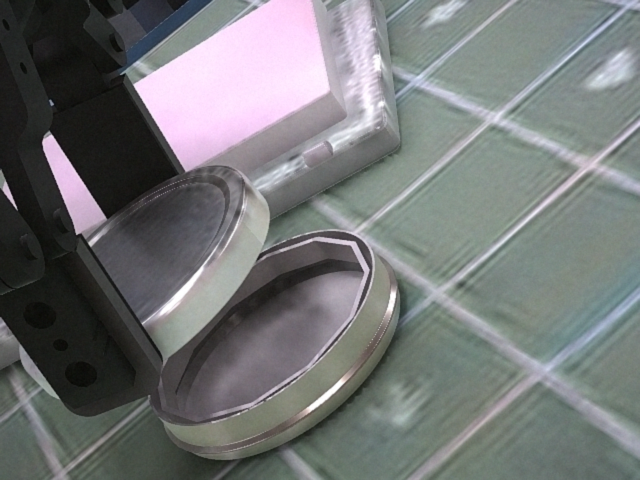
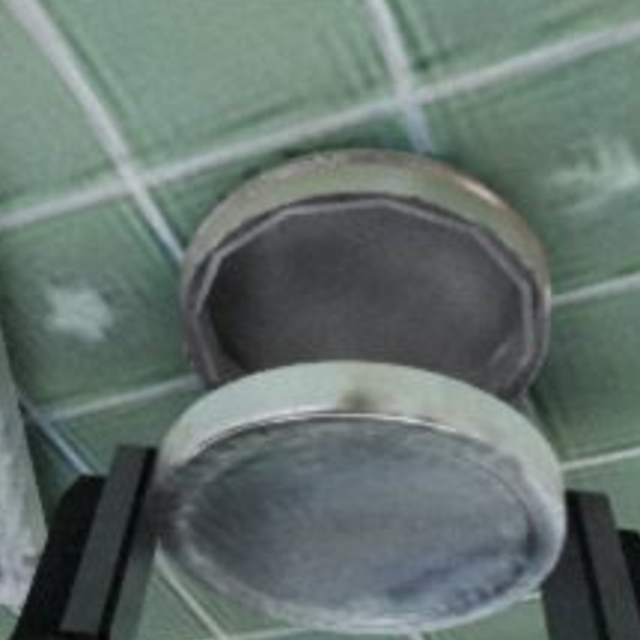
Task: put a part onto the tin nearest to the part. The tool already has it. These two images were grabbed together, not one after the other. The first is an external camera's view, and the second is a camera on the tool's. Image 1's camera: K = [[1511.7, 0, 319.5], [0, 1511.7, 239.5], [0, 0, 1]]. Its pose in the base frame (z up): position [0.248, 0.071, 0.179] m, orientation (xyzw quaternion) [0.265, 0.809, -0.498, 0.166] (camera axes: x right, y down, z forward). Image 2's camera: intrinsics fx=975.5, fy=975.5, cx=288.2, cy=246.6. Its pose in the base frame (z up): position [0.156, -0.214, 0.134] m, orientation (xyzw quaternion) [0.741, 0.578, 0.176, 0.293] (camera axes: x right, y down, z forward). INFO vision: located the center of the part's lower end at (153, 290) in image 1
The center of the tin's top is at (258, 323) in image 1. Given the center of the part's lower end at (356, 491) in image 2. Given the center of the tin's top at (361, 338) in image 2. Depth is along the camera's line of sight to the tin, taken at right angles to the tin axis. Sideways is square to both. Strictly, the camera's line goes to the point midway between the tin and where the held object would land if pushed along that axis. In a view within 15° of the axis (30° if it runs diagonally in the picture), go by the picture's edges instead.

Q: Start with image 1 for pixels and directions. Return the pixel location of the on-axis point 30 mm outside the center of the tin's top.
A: (185, 231)
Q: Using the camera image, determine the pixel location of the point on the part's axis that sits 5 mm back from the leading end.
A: (140, 276)
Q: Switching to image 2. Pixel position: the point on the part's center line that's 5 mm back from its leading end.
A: (355, 517)
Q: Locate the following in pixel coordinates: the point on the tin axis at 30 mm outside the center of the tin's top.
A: (356, 479)
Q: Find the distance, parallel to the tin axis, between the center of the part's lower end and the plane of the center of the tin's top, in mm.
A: 21.1 mm
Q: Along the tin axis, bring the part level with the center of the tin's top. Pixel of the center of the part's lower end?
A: (359, 396)
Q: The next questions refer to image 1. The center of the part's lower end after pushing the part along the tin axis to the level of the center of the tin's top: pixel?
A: (205, 353)
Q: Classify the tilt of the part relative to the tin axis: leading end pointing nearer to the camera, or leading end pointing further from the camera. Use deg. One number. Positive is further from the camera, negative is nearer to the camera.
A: -1
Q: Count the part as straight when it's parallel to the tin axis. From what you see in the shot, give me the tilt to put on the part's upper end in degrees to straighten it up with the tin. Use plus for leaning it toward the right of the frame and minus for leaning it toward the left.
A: 3°
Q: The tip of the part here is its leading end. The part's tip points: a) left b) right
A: b
